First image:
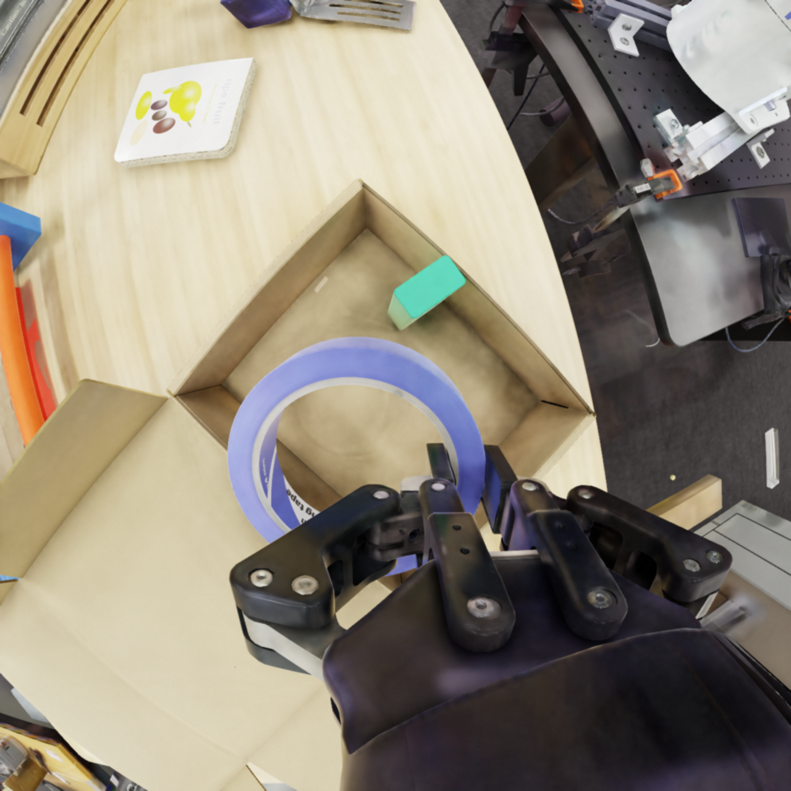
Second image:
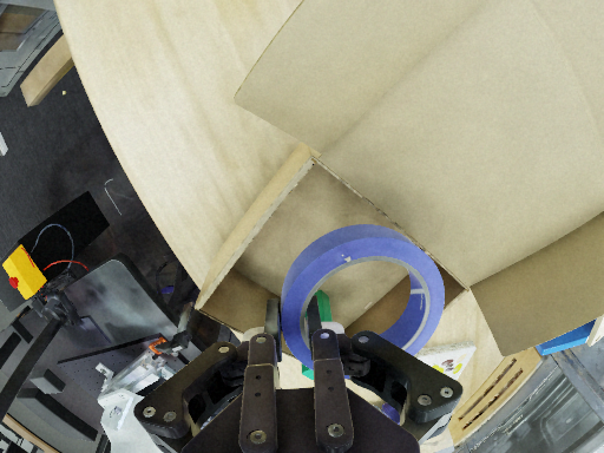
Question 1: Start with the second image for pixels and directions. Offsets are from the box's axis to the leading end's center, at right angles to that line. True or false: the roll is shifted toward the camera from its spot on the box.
True
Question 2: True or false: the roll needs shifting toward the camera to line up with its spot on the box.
False
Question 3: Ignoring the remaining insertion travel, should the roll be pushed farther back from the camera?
Yes.
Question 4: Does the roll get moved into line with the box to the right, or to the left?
left
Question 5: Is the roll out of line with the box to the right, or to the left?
right
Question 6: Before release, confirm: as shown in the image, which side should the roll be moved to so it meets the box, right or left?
Left
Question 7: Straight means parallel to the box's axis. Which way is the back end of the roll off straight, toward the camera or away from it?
Toward the camera, by 10.3°.
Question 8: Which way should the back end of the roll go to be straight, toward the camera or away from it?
Away from the camera, by 10.3°.
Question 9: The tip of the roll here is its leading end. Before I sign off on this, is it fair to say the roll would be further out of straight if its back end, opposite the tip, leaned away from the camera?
No
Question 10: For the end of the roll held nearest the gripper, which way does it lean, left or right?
right
